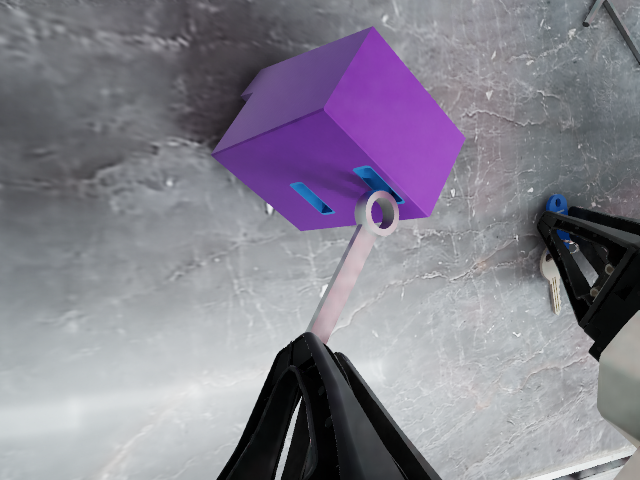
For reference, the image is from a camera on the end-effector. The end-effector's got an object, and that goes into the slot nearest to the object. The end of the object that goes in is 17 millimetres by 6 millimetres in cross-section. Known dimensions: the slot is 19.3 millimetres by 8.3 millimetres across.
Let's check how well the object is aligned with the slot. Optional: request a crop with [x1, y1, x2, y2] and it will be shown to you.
[220, 50, 480, 310]
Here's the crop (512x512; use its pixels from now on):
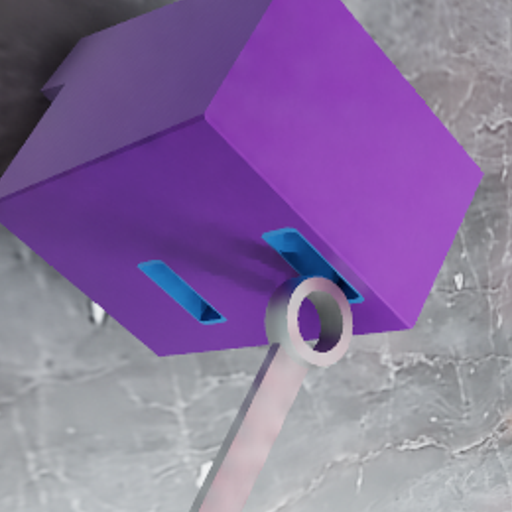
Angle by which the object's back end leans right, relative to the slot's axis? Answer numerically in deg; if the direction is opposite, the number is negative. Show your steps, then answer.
Leading end at [327, 285]
30 mm back along its center line: [261, 423]
If it were straight, that would be at [258, 421]
The difference has a component of 3.2 px right
At about 5.8 px/mm, that's 3.2 / 5.8 = 0.6 mm
Its back end leans asin(0.6 / 30) = 1° that way, so its leading end points left
Final answer: +1
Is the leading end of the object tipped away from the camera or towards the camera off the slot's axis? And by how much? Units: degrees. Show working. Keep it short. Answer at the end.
If it were straight, the object would be seen about 61° from end-on
It's seen about 61° from end-on
Its back end leans 61 - 61 = 0°
Final answer: 0°
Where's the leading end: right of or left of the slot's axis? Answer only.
right
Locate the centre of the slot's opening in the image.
[313, 268]
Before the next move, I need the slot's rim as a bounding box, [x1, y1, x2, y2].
[264, 230, 361, 302]
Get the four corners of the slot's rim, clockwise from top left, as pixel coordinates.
[264, 237], [295, 230], [361, 297], [330, 302]
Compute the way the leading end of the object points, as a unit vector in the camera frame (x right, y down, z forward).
[0.43, -0.83, 0.37]
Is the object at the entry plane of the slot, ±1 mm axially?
yes
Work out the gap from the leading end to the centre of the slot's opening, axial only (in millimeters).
0.7
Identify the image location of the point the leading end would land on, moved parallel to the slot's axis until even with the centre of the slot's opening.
[328, 282]
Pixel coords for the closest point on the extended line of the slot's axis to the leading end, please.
[311, 271]
